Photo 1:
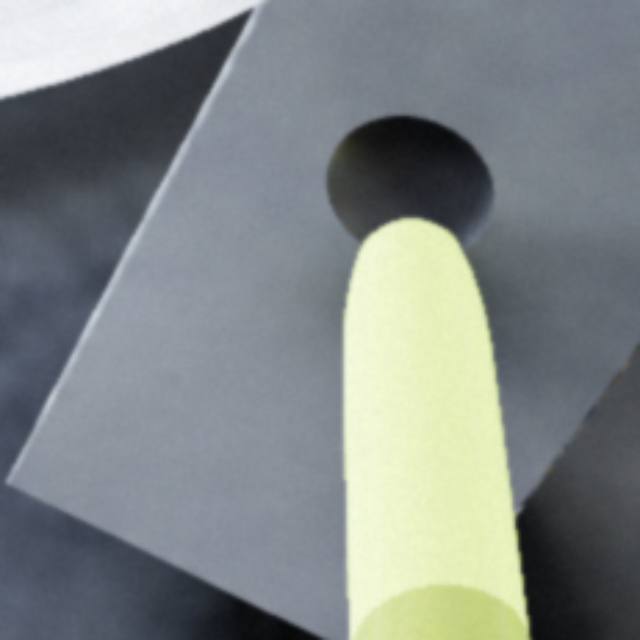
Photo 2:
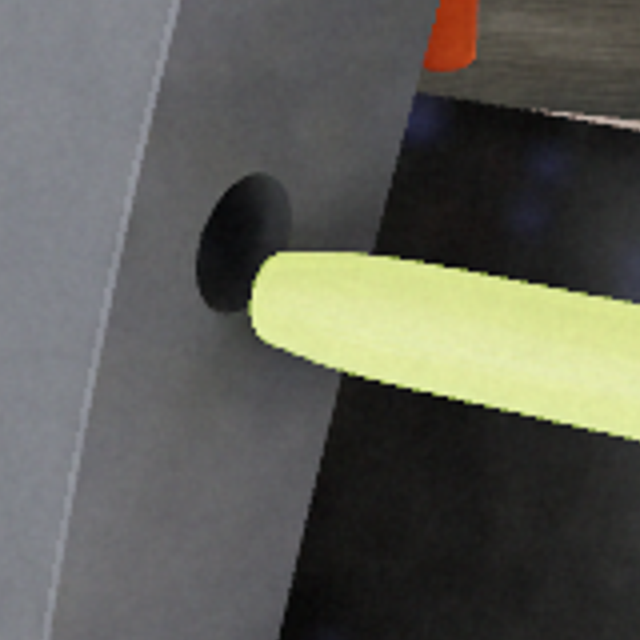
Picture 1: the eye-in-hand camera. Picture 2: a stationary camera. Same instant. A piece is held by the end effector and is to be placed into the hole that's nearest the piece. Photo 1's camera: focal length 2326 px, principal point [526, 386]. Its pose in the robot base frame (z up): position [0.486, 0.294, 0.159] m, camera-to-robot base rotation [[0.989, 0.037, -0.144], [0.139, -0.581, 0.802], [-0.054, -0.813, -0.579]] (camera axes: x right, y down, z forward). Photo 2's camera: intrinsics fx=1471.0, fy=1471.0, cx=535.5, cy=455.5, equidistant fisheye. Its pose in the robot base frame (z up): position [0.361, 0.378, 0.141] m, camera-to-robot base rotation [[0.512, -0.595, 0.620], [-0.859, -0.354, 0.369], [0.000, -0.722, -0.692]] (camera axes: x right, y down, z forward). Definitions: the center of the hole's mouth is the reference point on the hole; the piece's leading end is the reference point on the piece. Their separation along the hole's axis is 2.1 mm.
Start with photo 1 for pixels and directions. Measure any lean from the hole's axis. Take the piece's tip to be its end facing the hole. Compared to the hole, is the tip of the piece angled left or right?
Left.
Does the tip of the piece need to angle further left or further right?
Further right
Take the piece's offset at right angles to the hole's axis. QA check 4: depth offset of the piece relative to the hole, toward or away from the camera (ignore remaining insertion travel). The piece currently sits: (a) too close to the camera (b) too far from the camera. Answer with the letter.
b
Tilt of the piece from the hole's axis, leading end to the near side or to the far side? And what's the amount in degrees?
far side, 4°
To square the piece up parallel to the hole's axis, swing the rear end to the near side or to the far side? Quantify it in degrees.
far side, 4°
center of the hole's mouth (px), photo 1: [410, 190]
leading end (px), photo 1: [410, 257]
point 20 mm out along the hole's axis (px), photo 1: [364, 320]
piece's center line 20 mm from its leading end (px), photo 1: [420, 391]
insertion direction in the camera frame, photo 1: [0.14, -0.58, 0.80]
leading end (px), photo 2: [267, 294]
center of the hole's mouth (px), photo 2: [245, 243]
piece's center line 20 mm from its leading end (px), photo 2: [453, 333]
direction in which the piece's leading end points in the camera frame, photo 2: [-0.95, -0.22, 0.22]
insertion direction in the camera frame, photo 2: [-0.86, -0.35, 0.37]
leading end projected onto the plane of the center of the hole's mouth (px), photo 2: [251, 288]
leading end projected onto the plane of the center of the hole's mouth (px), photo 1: [414, 244]
